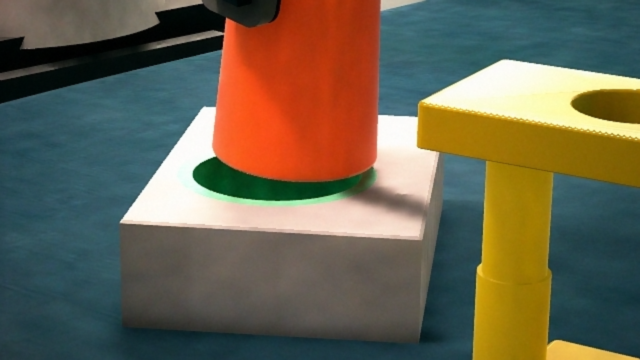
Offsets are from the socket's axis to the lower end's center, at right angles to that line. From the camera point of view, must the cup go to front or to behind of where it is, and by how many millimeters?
To front, 5.9 mm

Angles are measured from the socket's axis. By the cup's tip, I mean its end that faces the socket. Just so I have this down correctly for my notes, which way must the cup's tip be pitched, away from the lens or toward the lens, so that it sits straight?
Toward

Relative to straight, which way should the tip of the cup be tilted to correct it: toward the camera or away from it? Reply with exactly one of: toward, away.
toward

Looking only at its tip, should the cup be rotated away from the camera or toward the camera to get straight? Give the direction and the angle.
Toward the camera, 3.8°

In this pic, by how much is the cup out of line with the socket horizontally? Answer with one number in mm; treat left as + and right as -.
-4.7 mm

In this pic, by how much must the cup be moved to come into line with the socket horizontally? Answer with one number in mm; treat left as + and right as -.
+4.7 mm

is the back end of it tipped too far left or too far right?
right

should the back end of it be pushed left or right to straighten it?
left

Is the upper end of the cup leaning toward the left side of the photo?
No
